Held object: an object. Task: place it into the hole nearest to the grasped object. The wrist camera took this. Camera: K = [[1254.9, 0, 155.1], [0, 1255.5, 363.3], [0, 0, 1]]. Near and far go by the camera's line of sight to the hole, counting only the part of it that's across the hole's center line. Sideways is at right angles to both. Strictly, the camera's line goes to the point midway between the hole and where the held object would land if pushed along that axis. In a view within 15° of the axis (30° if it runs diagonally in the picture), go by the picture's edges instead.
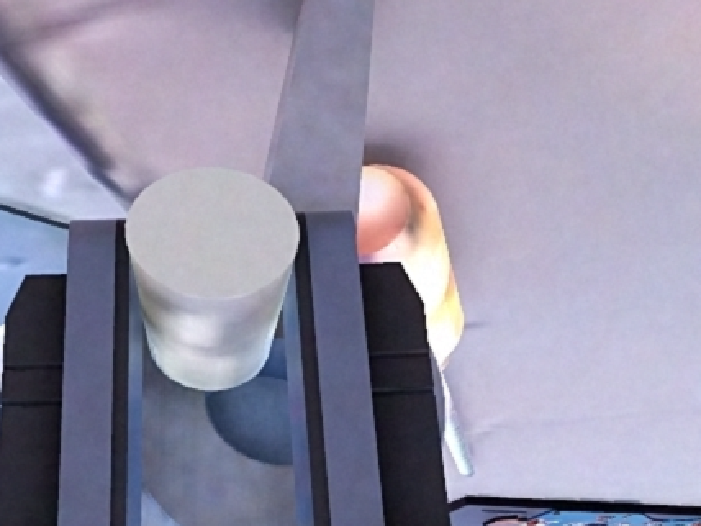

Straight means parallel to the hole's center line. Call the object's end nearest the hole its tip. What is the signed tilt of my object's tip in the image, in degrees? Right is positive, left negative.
4°
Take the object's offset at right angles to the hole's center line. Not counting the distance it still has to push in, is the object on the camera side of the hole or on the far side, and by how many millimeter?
On the far side, 2.4 mm.
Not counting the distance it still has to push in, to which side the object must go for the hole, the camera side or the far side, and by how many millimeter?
To the camera side, 2.4 mm.
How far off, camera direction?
2.4 mm too far from the camera.
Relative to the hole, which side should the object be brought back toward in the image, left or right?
Right
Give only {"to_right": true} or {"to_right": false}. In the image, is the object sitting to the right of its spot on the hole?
{"to_right": false}
